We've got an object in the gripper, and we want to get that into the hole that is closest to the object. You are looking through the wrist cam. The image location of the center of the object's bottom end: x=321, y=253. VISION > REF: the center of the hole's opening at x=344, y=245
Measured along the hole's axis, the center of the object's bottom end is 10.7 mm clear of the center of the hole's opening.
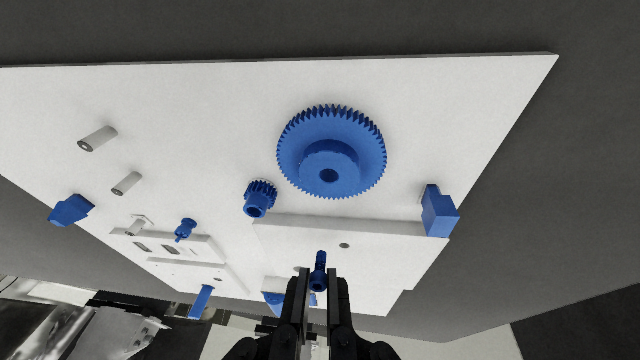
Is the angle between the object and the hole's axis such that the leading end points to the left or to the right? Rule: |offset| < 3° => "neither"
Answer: neither

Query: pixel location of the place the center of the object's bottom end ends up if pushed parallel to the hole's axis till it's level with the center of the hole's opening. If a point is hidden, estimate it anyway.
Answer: x=323, y=241

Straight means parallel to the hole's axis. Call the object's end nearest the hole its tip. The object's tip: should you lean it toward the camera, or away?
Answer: toward

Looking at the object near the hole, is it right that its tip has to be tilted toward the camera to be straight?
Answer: Yes

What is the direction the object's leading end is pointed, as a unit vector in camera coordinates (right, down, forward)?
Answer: [0.10, -0.47, 0.87]

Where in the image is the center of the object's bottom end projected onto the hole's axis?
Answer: x=343, y=258

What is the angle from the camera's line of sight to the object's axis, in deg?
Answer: 49

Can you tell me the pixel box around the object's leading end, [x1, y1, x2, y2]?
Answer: [316, 249, 326, 256]
